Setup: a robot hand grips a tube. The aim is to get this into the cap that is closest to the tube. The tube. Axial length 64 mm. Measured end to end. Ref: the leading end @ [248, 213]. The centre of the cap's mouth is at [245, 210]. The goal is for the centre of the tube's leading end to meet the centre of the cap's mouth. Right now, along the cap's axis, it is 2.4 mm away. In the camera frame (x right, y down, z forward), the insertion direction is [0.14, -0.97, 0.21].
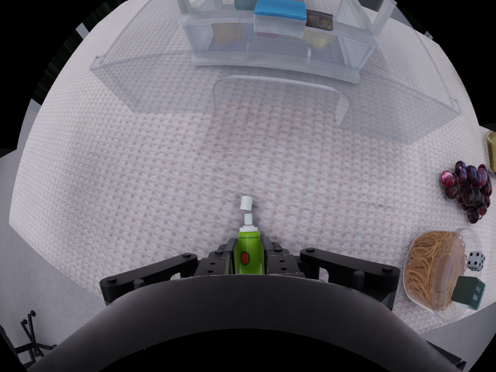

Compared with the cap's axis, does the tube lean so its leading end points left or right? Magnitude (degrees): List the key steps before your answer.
Leading end at [248, 213]
30 mm back along its center line: [249, 250]
If it were straight, that would be at [242, 250]
The difference has a component of 6.9 px right
At about 1.24 px/mm, that's 6.9 / 1.24 = 5.6 mm
Its tail end leans asin(5.6 / 30) = 11° that way, so its leading end points left
Final answer: Left, 11°
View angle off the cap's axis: 85°
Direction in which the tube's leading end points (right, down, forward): [-0.04, -0.98, 0.19]
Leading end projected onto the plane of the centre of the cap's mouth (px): [248, 210]
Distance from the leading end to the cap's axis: 2.6 mm
